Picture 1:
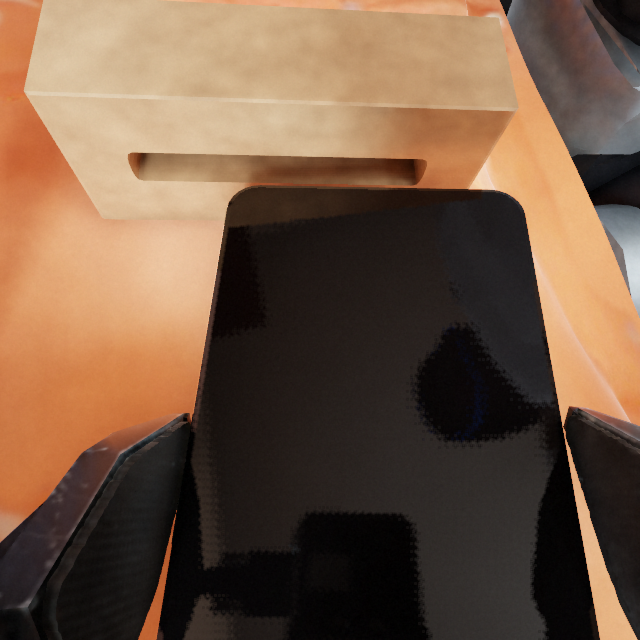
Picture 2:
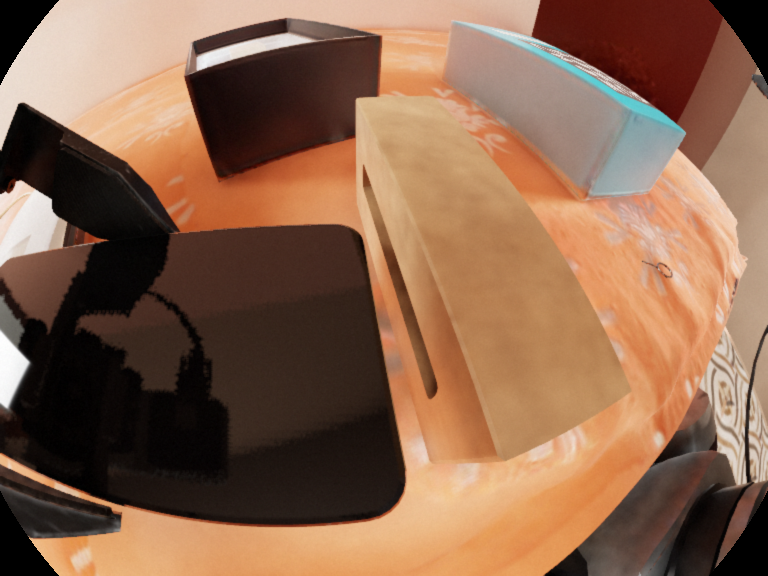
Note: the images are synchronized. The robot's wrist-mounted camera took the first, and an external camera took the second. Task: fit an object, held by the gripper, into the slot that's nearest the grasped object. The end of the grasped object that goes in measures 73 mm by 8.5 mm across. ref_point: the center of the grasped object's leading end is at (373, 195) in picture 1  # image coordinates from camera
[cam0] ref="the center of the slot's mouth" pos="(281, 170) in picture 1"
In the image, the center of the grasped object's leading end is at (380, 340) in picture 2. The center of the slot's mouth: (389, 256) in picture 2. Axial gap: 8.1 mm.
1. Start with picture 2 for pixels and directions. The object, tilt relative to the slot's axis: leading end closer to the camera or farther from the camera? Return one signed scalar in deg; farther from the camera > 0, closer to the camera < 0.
2
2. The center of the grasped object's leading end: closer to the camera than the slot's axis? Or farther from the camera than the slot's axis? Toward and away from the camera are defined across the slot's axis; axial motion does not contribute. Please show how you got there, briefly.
Picture 2: leading end at (380, 340), slot at (389, 256)
Picture 1: leading end at (373, 195), slot at (281, 170)
Let g be the gap along the axis, d the offset away from picture 2's camera, and s the offset downward in picture 2
s ≈ 19.3 mm
In picture 2 it looks 4.8 mm out along the axis: 0.98 g + 0.2 d - 0.03 s = 4.8
In picture 1 it looks 23.3 mm across the axis (right is positive): -0.52 d + 0.85 s = 23.3
Solving: g = 8.2 mm, d = -13.3 mm
So: closer
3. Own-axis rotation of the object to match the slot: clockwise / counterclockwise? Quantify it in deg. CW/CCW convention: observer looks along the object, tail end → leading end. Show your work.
Across its leading end, its midline runs from (362, 239) to (409, 495)
Matched to the slot, that would run from (363, 230) to (405, 495)
So it's rolled about 6° counterclockwise
So: clockwise, 6 deg
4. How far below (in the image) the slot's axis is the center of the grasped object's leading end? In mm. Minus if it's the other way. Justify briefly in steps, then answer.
Leading end at (380, 340), slot at (389, 256)
Gap along the axis ≈ 8.1 mm
Pushed straight in, it lands at (415, 333)
Its miss has a component of 79.5 px down in the image
Scale that way ≈ 4.12 px/mm
Offset = 79.5 / 4.12 = 19.3 mm
So: 19.3
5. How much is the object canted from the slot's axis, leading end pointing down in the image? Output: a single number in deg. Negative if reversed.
7
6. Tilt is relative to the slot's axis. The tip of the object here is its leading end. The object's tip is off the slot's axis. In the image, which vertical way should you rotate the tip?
Up
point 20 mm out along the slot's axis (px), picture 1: (282, 238)
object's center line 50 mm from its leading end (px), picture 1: (373, 381)
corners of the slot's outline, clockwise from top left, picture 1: (123, 152), (430, 159), (418, 185), (136, 180)
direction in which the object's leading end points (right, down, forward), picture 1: [0.05, -0.90, 0.44]
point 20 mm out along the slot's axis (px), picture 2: (314, 269)
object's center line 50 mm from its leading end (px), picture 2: (164, 347)
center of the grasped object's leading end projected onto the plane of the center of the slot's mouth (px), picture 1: (370, 168)
